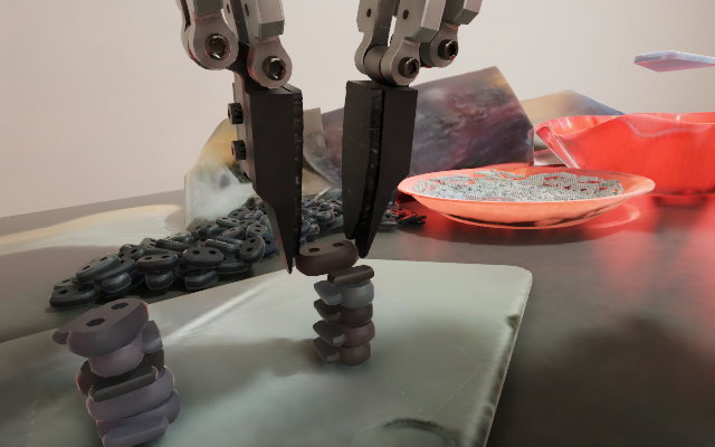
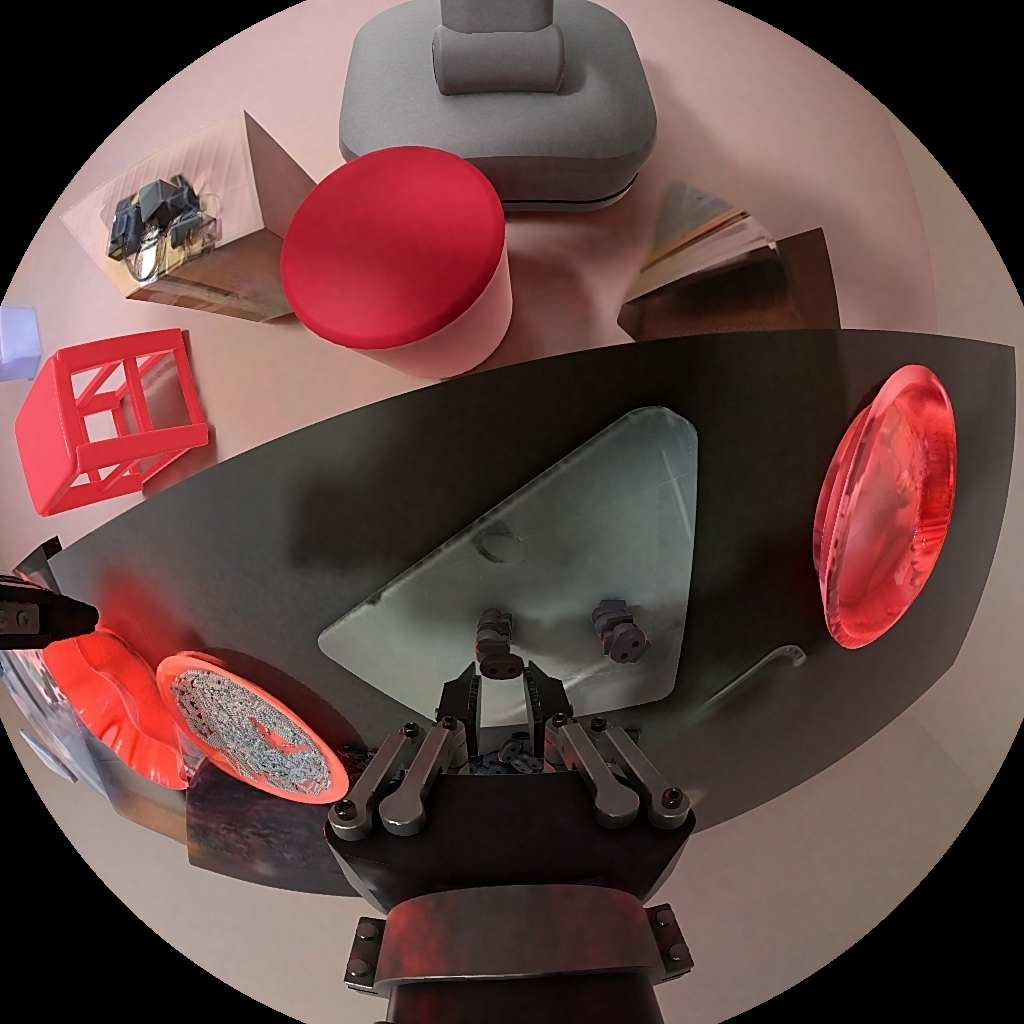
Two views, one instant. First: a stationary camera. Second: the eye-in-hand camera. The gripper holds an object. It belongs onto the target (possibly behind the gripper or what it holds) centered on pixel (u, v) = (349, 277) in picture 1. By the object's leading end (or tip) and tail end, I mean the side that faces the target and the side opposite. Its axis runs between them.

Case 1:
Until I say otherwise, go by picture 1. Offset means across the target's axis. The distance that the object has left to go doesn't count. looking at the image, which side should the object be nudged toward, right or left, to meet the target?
right

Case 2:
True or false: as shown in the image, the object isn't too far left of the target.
False

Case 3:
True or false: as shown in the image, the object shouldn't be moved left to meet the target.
True
